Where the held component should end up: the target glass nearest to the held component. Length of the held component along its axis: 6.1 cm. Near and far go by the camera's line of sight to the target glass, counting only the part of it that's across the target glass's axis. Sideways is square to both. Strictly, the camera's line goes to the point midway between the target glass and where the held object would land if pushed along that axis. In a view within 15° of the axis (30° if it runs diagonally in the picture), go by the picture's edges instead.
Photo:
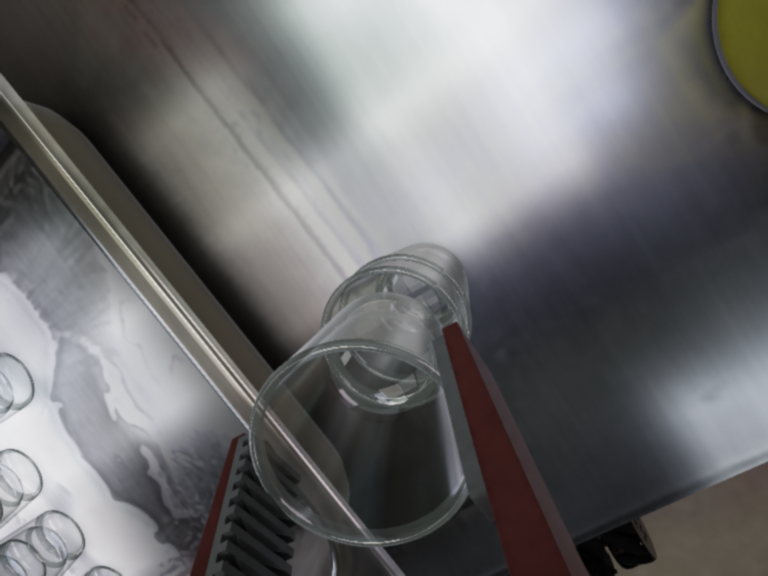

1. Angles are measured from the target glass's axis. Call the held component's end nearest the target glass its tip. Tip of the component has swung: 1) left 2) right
1

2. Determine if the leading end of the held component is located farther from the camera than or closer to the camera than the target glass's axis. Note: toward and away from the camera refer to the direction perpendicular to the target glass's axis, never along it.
Farther

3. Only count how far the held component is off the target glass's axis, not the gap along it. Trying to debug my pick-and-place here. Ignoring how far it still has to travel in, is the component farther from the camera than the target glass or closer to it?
Farther

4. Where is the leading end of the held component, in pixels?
(387, 347)

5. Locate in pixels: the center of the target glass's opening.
(390, 340)

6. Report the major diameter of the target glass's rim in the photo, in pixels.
139 px

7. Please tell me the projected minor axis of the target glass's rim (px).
126 px

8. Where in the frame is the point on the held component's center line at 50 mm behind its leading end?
(367, 428)

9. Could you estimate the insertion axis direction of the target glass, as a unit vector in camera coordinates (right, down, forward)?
[0.23, -0.26, 0.94]

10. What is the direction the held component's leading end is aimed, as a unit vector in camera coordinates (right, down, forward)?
[0.11, -0.28, 0.95]

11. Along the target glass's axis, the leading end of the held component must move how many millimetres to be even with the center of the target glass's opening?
4.3 mm

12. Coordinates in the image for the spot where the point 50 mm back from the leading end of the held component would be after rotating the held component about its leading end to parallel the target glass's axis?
(341, 424)

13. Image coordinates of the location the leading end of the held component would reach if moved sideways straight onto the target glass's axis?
(388, 345)

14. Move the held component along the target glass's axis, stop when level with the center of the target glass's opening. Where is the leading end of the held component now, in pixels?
(390, 342)
